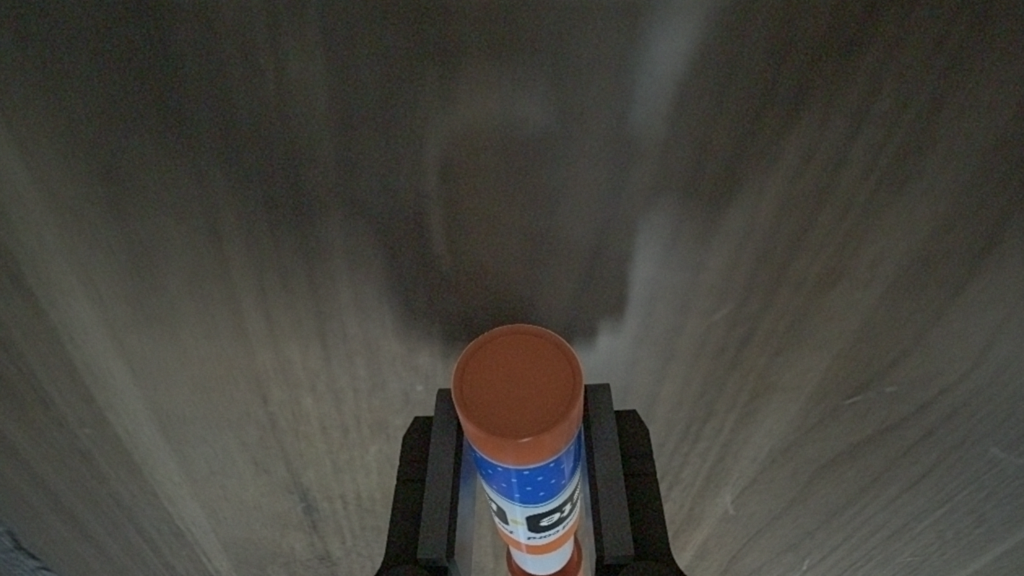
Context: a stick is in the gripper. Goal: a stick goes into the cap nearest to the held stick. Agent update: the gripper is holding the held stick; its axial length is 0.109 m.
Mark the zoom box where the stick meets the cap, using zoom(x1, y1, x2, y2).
zoom(440, 316, 700, 576)
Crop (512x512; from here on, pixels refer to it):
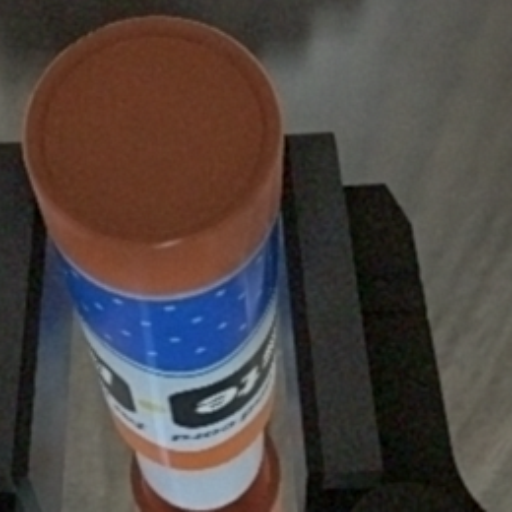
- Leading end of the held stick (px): (199, 442)
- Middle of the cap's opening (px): (205, 470)
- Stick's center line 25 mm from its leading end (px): (192, 396)
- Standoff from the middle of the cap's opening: 6.8 mm
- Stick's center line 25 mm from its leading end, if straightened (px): (190, 367)
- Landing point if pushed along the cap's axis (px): (201, 460)
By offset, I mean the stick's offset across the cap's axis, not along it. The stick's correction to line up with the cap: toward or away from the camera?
Toward
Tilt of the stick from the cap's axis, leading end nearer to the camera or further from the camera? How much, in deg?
10° further
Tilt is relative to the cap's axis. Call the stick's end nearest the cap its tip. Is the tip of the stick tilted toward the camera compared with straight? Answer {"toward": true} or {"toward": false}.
{"toward": false}
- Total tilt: 10°
